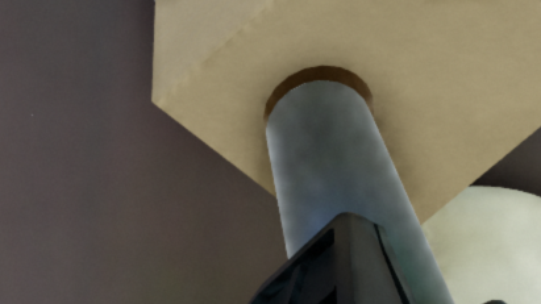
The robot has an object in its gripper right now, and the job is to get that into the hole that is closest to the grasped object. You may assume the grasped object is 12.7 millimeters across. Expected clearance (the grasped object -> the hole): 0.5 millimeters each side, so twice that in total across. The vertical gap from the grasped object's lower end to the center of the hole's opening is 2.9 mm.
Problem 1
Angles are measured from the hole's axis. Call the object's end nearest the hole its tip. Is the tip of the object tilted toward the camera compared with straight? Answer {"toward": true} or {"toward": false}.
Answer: {"toward": false}
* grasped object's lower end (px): [318, 126]
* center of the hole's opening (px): [319, 113]
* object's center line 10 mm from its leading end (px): [331, 167]
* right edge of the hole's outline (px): [373, 98]
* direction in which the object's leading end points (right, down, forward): [-0.22, -0.28, 0.93]
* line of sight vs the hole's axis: 35°
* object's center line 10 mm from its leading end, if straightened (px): [332, 177]
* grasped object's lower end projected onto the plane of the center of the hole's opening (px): [315, 113]
